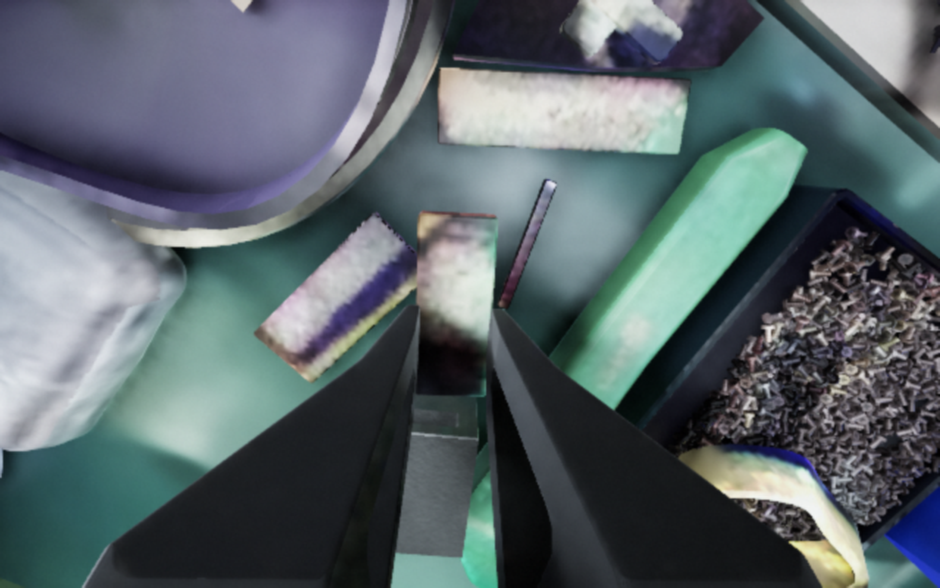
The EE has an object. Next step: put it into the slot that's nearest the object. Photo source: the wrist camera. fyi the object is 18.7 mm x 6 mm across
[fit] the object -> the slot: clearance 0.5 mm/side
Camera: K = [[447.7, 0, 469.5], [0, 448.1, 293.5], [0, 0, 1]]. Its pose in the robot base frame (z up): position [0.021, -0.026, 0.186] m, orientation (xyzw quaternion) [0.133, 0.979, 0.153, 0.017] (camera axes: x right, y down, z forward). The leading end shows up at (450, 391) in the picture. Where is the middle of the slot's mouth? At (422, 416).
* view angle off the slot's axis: 57°

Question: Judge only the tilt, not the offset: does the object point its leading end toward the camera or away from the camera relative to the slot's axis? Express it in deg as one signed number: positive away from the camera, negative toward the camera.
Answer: 0
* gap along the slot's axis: 9 mm

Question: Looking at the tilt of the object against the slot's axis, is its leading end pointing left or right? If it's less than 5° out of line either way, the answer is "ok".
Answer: ok

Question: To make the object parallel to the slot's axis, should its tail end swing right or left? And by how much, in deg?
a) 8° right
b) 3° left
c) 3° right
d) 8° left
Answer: c

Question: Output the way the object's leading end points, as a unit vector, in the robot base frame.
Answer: [0.32, 0.95, 0.01]

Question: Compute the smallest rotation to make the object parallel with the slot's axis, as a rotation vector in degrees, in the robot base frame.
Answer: [0, 0, -3]

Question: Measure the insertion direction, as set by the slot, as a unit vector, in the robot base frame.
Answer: [0.37, 0.93, 0.00]
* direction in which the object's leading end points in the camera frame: [-0.05, 0.95, 0.30]
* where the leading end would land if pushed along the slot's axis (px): (447, 420)
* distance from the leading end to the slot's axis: 7 mm
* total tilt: 3°
